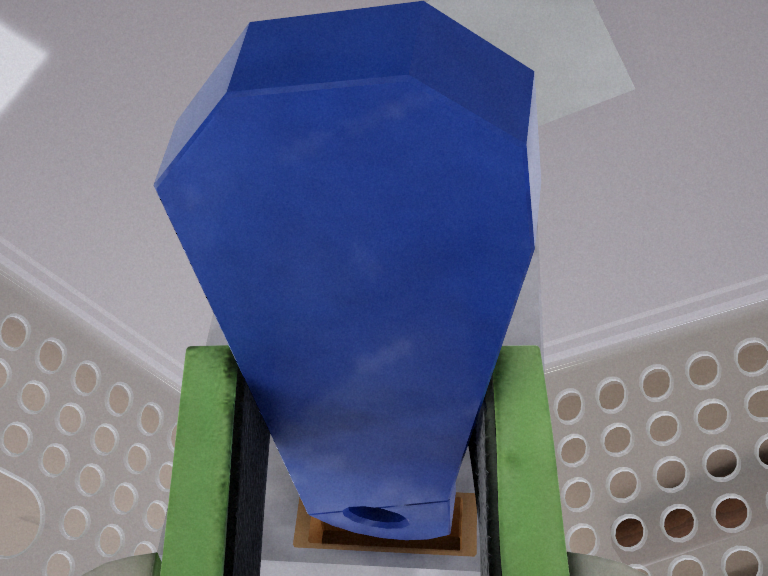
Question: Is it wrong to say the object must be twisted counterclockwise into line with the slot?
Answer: No
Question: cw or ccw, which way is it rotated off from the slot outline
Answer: cw
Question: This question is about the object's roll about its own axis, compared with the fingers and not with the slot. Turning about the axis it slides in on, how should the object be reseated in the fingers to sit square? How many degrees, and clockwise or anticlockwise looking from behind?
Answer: 10 degrees anticlockwise
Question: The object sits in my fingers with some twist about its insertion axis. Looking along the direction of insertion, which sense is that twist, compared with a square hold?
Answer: Clockwise
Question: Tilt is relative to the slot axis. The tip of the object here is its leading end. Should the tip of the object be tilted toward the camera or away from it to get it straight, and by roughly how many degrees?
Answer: Toward the camera, 8°
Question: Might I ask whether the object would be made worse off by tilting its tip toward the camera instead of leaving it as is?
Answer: No
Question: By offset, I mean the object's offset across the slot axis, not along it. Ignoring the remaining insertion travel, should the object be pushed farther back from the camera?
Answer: Yes.
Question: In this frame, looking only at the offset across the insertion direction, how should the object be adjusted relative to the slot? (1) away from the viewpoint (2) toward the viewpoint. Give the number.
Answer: 1
